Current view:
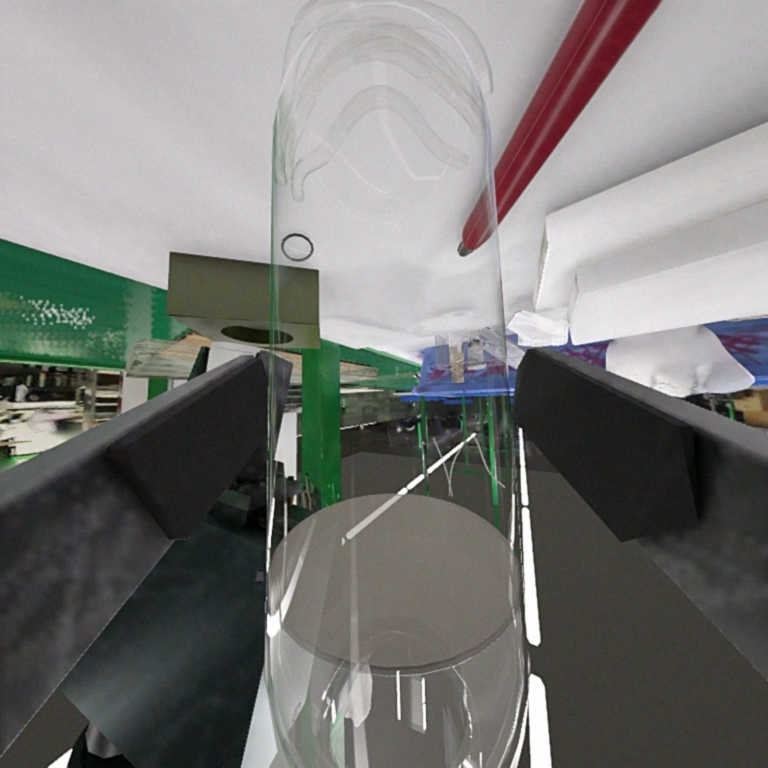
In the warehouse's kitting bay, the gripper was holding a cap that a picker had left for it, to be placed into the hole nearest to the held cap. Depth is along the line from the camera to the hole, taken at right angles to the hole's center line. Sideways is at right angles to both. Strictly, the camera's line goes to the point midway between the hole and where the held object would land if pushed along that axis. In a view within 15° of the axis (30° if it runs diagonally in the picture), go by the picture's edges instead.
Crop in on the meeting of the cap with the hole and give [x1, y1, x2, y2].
[140, 200, 330, 390]
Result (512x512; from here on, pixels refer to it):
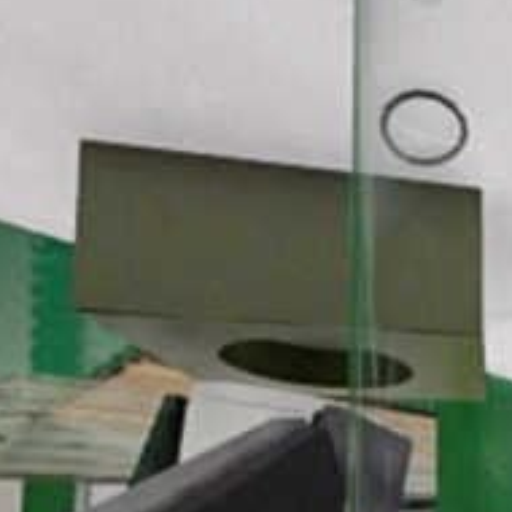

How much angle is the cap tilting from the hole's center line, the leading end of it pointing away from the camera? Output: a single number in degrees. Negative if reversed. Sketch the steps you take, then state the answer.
If it were straight, the cap would be seen about 78° from end-on
It's seen about 83° from end-on
Its tail end leans 83 - 78 = 5° further from the camera, so its leading end points nearer to the camera
Answer: -5

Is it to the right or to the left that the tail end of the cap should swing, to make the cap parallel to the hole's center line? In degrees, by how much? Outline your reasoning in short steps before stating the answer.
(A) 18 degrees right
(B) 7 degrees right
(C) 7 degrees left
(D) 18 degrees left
Leading end at (292, 403)
10 mm back along its center line: (285, 444)
If it were straight, that would be at (291, 444)
The difference has a component of 6.0 px to the left
At about 4.91 px/mm, that's 6.0 / 4.91 = 1.2 mm
Its tail end leans asin(1.2 / 10) = 7° that way, so its leading end points to the right
Answer: B
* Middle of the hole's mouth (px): (322, 367)
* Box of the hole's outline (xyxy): [217, 338, 413, 389]
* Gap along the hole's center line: 10.3 mm
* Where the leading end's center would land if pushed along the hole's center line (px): (293, 361)
